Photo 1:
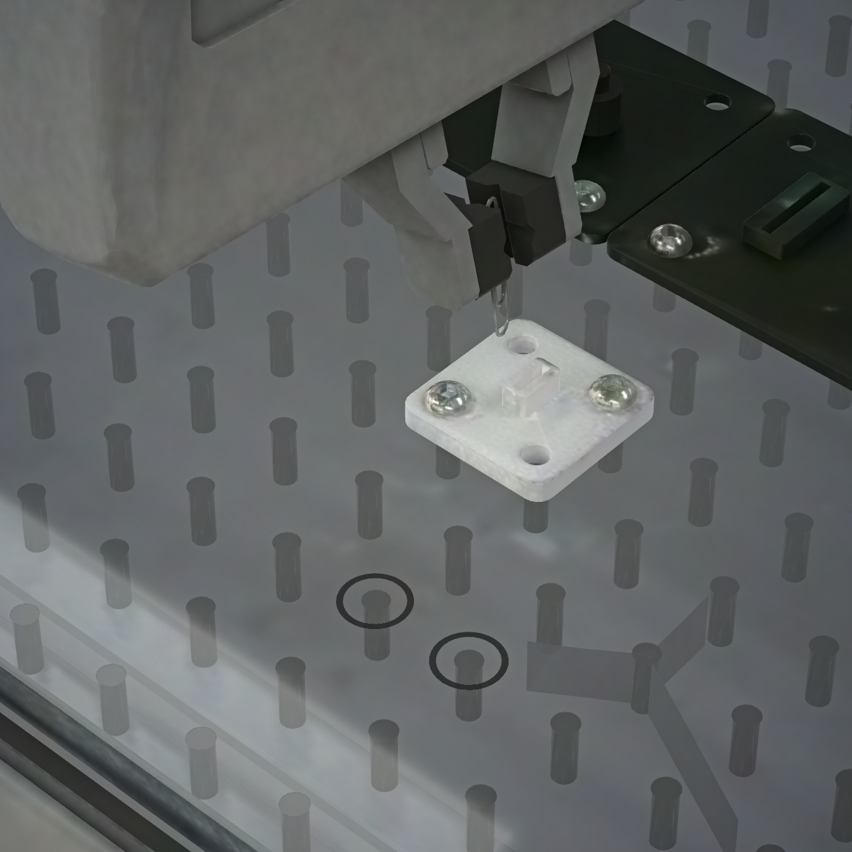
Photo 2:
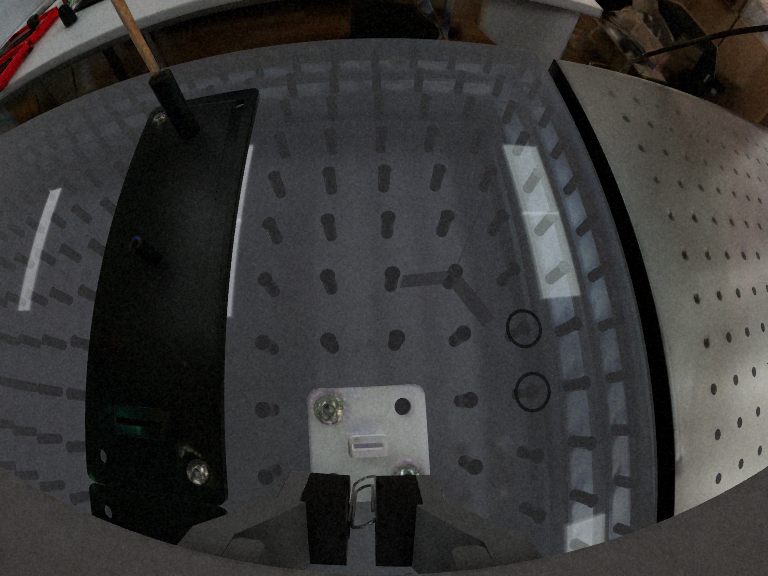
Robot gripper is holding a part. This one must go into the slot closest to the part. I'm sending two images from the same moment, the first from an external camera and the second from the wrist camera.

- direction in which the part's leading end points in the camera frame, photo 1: [0.09, 0.79, 0.60]

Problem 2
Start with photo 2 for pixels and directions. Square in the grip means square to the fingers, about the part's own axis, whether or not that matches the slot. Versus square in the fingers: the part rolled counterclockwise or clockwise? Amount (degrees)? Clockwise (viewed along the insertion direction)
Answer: counterclockwise, 25°
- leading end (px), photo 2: [365, 477]
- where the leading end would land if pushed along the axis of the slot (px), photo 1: [503, 355]
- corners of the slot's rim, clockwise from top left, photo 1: [512, 385], [542, 363], [550, 367], [520, 390]

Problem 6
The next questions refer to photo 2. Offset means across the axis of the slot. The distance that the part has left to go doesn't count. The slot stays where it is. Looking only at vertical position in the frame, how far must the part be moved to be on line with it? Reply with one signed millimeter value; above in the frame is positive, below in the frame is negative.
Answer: +9.1 mm

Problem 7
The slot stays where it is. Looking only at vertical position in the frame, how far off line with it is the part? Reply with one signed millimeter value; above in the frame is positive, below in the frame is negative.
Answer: -9.1 mm
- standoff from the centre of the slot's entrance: 5.9 mm
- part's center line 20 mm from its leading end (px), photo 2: [363, 502]

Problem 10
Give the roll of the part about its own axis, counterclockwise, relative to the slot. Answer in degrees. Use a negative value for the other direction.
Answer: 21
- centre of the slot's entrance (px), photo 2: [367, 446]
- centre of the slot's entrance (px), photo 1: [531, 376]
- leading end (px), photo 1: [503, 334]
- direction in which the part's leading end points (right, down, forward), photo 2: [-0.03, 0.20, 0.98]
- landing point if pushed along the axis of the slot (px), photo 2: [365, 474]
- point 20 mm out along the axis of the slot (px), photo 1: [533, 304]
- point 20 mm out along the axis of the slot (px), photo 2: [366, 455]
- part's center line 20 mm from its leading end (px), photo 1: [496, 256]

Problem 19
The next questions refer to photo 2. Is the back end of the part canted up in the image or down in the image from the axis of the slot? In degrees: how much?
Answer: down, 7°

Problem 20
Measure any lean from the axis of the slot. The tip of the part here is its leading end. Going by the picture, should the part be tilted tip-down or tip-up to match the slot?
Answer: tip-down

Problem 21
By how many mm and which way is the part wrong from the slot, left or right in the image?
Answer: 0.7 mm left

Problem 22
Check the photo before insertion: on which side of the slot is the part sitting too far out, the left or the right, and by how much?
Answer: The left, 0.7 mm
